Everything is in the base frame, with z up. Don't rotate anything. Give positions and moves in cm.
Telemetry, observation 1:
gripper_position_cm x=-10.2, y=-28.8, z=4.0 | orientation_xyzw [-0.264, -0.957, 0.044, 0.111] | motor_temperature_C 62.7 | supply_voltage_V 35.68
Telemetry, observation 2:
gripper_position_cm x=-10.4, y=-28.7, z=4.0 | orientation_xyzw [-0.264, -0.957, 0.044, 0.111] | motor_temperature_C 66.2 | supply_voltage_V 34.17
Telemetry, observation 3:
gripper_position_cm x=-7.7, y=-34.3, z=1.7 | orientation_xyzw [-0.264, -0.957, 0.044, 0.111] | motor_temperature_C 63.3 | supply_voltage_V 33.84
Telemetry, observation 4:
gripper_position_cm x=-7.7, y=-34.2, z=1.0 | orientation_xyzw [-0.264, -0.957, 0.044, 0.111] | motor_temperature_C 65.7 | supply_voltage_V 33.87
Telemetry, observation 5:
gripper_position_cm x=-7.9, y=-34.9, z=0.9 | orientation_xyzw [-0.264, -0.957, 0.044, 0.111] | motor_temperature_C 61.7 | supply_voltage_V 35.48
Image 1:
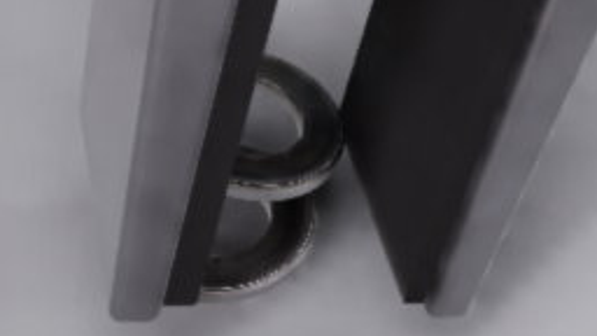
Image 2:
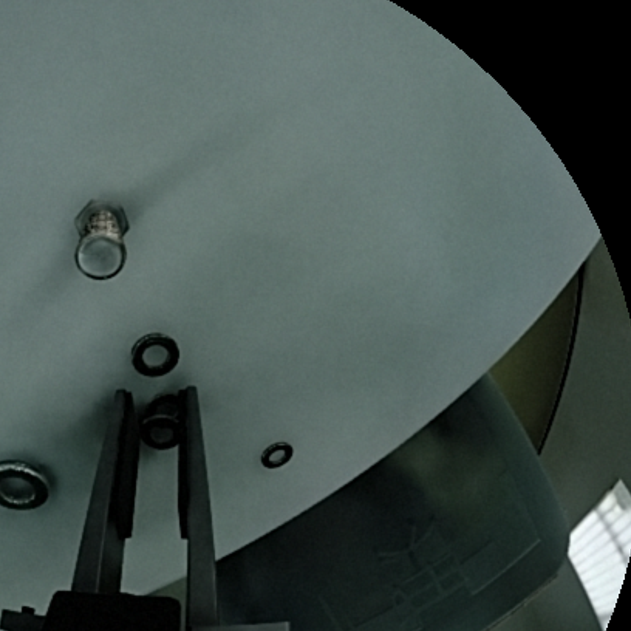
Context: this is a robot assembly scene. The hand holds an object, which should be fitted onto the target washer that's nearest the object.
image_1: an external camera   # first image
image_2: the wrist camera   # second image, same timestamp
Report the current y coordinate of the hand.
-34.9 cm
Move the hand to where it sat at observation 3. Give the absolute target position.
x=-7.7, y=-34.3, z=1.7
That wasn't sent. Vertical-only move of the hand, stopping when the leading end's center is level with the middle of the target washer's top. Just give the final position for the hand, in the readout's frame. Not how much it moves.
x=-7.9, y=-34.9, z=0.5
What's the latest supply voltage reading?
35.48 V
